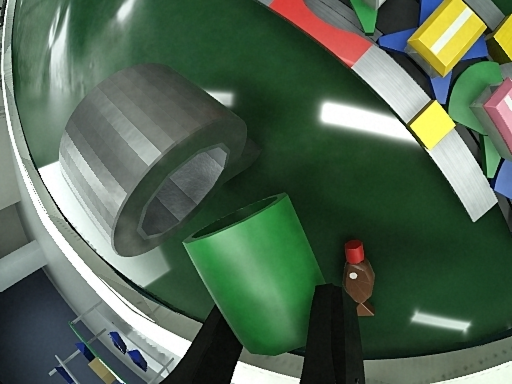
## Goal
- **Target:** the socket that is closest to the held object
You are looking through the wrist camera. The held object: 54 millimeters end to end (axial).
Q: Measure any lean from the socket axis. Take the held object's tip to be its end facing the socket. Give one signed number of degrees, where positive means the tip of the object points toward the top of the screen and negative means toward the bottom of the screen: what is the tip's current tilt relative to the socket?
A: 22
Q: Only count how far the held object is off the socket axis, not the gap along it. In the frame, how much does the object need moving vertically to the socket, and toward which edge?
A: 6.7 mm, toward the bottom edge
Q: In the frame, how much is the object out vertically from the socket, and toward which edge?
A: 6.7 mm, toward the top edge
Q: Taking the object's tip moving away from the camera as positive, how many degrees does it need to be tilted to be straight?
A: 14°
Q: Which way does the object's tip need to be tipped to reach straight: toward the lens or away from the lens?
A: Away from the lens, by 14°.
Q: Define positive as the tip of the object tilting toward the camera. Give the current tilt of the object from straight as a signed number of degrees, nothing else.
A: 14
